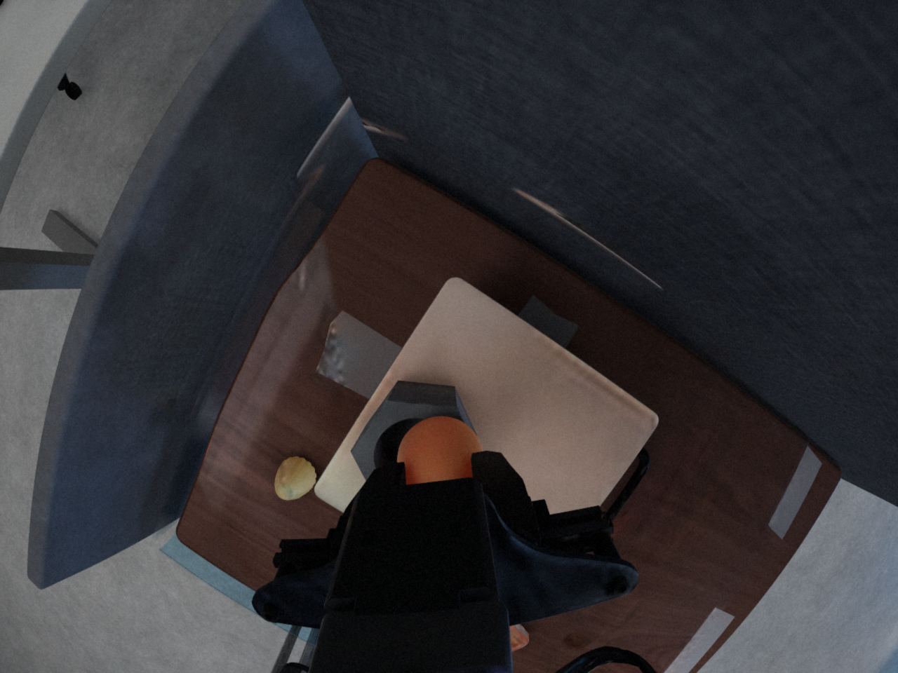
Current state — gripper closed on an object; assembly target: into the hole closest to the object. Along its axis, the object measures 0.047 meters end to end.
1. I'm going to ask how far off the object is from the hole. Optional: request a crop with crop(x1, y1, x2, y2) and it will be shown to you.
crop(280, 340, 480, 540)
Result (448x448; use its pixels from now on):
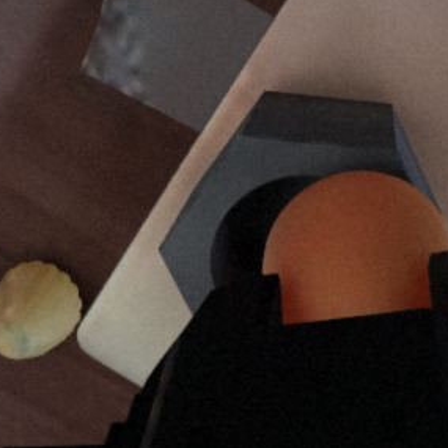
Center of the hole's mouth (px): [306, 268]
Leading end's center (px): [361, 261]
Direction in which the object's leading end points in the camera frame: [-0.01, -0.09, 1.00]
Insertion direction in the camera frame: [-0.01, -0.09, 1.00]
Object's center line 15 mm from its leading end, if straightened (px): [361, 290]
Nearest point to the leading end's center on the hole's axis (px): [306, 271]
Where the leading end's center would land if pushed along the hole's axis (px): [361, 258]
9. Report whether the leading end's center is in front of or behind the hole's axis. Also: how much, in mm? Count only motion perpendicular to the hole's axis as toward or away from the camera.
3.1 mm in front
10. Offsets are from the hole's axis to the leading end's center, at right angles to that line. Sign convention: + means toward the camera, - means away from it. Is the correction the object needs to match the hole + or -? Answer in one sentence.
The correction is -.
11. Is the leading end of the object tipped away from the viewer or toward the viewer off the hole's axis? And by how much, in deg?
0°
